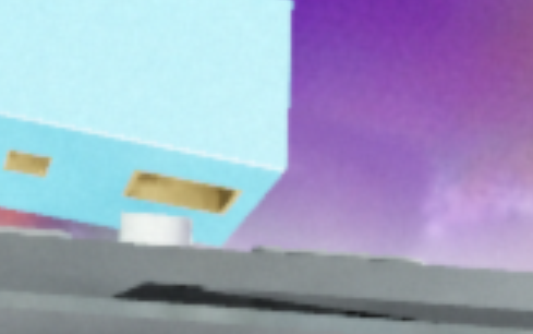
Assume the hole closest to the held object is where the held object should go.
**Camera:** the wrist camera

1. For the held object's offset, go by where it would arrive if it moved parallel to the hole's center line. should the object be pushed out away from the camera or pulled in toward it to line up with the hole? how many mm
pushed out away from the camera, 2 mm

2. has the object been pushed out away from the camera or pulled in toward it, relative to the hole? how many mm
pulled in toward the camera, 2 mm

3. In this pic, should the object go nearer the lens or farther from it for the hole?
Farther

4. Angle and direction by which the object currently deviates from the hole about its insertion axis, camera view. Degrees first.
12° counterclockwise

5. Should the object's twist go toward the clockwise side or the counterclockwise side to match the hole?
clockwise

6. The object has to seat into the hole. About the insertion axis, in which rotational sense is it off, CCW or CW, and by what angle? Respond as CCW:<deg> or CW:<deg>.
CCW:12

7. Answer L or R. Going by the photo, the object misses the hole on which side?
L
